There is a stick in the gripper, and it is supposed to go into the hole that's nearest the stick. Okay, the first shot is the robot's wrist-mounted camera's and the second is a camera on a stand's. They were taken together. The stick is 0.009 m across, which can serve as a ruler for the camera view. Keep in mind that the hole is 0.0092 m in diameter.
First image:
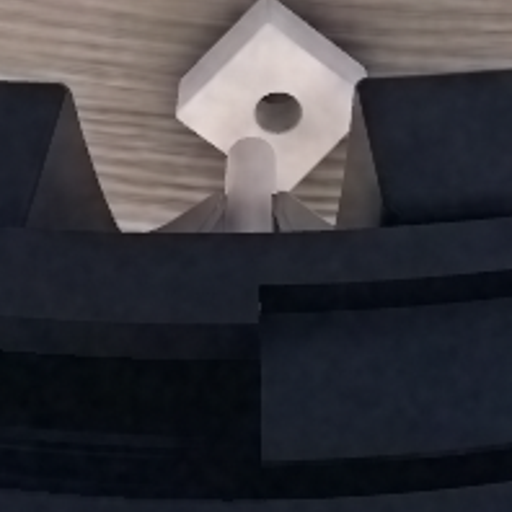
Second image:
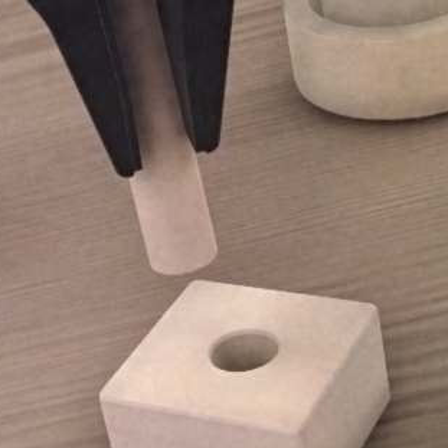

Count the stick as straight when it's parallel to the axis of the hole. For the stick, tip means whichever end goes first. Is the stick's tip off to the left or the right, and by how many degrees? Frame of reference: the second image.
The right, 2°

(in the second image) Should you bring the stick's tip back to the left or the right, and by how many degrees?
The left, 2°

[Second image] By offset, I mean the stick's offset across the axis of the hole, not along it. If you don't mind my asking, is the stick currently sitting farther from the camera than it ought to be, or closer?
closer

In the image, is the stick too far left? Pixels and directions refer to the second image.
Yes

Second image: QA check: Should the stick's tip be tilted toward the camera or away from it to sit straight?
The tip should be tilted 6° away from the camera.

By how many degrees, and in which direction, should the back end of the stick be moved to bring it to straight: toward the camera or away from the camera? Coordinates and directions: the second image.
6°, toward the camera

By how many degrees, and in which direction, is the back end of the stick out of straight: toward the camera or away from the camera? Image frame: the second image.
6°, away from the camera
